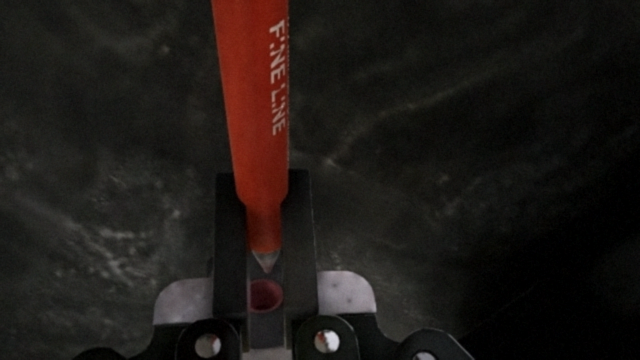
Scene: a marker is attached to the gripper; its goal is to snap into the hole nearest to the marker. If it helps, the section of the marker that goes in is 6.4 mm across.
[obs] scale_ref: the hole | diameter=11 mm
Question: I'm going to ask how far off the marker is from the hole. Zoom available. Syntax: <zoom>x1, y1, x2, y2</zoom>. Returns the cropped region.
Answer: <zoom>180, 160, 380, 360</zoom>
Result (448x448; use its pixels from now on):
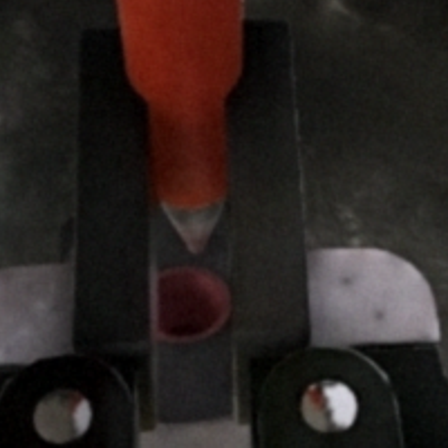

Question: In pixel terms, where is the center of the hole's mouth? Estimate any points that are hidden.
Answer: [183, 303]

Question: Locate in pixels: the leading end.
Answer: [196, 249]

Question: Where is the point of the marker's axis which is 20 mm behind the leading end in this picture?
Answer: [191, 174]

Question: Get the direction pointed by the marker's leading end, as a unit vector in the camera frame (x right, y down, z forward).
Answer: [-0.04, 0.57, 0.82]

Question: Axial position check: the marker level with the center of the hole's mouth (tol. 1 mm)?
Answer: no

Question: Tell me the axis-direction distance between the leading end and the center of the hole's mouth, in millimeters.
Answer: 11

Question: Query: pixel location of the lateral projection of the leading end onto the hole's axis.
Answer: [180, 250]

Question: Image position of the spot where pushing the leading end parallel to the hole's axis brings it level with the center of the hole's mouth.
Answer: [199, 302]

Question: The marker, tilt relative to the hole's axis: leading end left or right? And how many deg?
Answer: 1° right

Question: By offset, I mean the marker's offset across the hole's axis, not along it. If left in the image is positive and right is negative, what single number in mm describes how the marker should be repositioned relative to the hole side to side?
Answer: +2 mm

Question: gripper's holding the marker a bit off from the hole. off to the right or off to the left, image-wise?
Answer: to the right

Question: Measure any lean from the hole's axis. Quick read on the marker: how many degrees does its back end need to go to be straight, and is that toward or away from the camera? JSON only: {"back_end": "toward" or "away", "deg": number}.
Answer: {"back_end": "away", "deg": 16}

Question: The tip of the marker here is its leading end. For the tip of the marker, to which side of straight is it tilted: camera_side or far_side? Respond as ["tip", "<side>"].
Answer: ["tip", "far_side"]

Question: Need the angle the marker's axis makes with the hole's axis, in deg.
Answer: 16

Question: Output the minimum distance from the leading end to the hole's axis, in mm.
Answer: 2
